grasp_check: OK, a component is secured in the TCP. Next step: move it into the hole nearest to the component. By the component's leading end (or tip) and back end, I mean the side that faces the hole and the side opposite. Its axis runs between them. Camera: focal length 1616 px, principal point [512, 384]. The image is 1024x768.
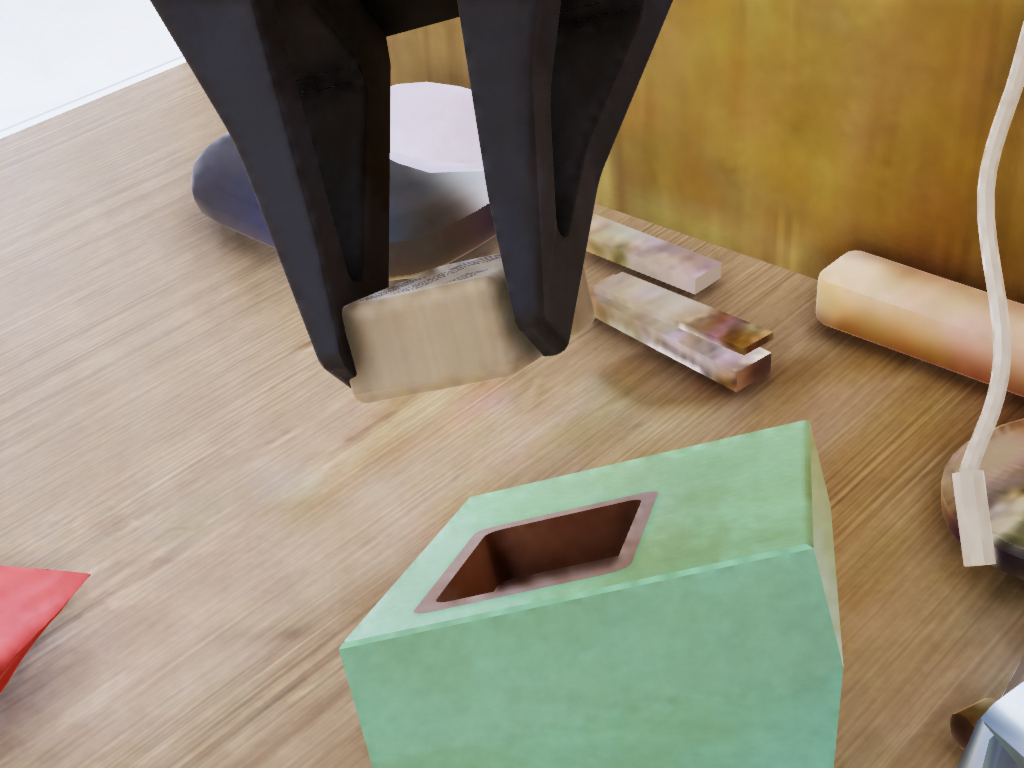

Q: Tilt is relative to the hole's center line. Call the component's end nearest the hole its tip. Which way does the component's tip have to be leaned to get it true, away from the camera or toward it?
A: Toward
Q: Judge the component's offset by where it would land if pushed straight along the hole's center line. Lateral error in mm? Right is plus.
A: -1.7 mm
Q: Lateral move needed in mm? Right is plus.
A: 1.7 mm
